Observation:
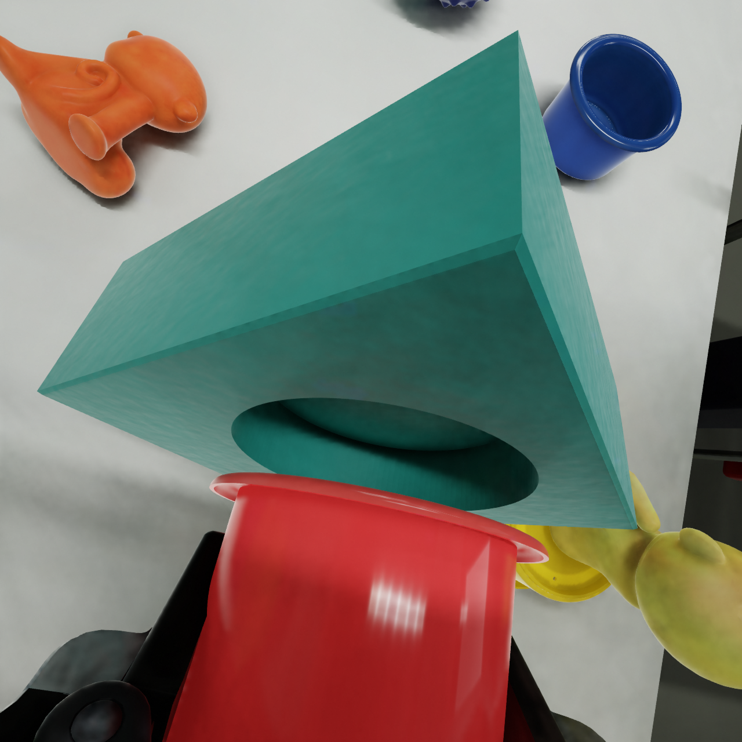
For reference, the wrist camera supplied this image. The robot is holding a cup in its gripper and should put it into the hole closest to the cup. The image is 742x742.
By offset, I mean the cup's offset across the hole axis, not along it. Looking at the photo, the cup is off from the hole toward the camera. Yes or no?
Yes
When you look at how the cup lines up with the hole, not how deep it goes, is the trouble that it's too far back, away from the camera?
No
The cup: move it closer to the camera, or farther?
Farther
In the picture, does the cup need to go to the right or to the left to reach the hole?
It needs to go to the left.
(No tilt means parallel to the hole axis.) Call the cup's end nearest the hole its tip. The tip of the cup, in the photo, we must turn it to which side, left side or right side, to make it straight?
left
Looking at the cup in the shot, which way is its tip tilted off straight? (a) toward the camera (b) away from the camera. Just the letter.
a
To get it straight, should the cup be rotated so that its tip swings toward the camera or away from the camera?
Away from the camera
